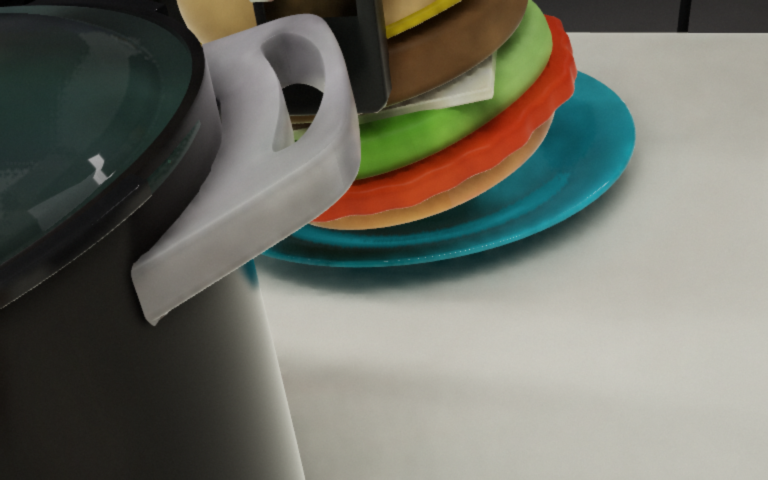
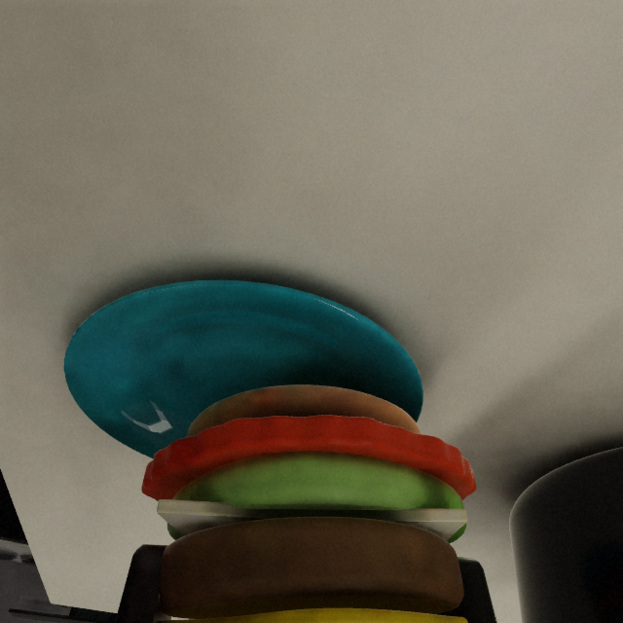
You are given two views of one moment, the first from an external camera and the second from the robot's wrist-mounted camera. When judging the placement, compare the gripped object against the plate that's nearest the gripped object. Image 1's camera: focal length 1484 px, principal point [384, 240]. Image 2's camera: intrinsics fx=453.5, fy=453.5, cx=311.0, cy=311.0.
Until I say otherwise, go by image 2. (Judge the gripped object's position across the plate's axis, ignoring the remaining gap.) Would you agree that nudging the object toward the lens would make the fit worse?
Yes
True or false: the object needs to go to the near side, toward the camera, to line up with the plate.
False
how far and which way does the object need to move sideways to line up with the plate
16 mm left
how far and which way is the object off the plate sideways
16 mm right
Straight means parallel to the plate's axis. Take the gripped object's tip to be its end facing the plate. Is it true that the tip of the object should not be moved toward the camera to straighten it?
Yes
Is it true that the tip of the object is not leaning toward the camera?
No
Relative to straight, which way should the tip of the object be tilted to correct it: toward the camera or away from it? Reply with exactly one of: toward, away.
away
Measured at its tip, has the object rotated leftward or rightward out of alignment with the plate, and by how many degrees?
Leftward, 5.5°
